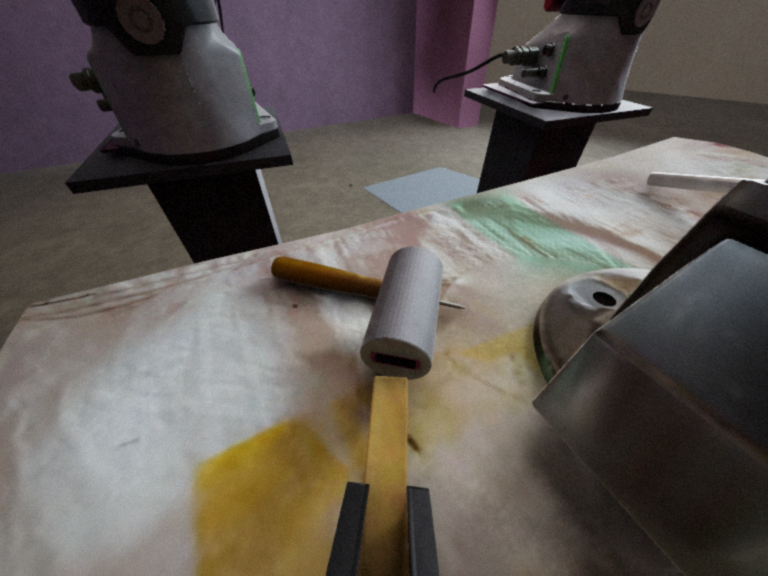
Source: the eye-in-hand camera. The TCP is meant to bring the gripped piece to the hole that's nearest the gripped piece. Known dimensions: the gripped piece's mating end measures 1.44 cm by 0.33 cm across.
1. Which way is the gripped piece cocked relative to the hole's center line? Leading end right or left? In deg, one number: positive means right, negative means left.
-9
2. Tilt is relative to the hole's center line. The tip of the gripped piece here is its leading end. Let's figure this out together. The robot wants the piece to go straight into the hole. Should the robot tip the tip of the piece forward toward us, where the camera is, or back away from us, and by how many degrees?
Back away from us, 8 degrees.
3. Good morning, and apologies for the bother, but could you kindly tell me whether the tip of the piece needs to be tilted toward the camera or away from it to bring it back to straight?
Away
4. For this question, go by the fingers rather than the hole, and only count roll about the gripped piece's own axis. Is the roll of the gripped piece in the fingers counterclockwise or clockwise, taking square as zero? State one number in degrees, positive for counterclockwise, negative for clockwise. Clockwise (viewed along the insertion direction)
0
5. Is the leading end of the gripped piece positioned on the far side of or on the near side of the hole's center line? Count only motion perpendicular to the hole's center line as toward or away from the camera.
near side
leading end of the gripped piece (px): [390, 377]
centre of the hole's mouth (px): [394, 361]
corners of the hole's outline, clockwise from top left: [374, 352], [416, 360], [415, 369], [374, 361]
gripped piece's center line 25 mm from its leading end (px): [387, 447]
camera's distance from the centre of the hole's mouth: 12.8 cm
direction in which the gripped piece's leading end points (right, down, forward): [0.07, -0.80, 0.59]
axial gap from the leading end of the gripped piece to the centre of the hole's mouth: 8.6 mm
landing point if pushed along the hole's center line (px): [394, 358]
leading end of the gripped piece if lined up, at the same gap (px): [390, 379]
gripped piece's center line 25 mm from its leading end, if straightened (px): [376, 442]
